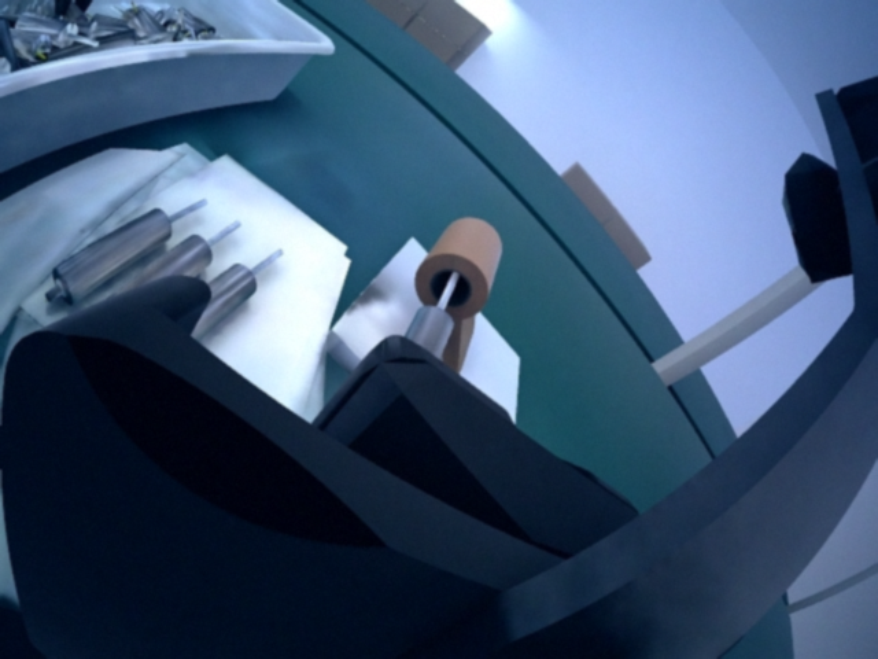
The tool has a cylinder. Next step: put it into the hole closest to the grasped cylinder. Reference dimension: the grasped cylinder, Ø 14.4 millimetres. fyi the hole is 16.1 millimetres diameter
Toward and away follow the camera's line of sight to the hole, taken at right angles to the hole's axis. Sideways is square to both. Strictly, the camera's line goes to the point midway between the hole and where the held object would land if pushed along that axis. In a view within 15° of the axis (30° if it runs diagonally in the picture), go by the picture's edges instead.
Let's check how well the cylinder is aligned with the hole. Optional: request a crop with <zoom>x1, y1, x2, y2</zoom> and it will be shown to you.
<zoom>350, 190, 530, 370</zoom>
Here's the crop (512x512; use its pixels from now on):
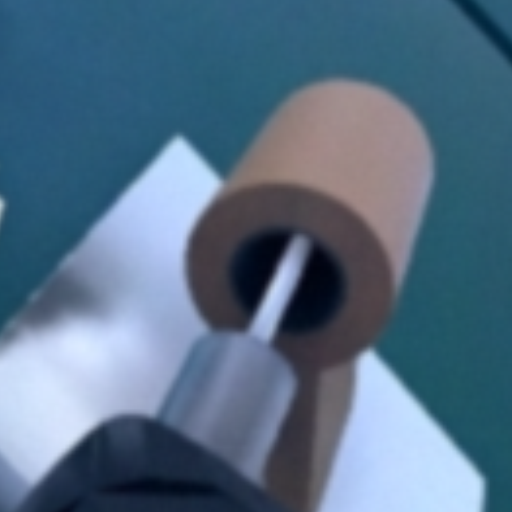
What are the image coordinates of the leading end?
(303, 241)
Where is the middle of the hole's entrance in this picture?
(287, 281)
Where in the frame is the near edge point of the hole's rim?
(308, 239)
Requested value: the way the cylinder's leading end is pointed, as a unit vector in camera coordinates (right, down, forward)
[0.32, -0.72, 0.61]
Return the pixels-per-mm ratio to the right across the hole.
6.7
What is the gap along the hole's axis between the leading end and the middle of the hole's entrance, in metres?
0.0007 m
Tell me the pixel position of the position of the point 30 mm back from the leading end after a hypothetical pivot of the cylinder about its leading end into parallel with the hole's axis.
(250, 347)
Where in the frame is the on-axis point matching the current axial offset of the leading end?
(286, 284)
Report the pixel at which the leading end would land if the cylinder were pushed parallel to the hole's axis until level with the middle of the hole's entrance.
(304, 239)
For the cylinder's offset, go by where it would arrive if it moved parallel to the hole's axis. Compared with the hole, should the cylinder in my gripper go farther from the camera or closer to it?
It should go farther from the camera.
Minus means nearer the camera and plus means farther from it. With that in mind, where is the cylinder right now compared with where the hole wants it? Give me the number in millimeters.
-7.9 mm
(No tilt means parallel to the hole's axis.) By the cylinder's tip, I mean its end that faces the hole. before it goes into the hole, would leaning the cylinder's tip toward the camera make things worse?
yes
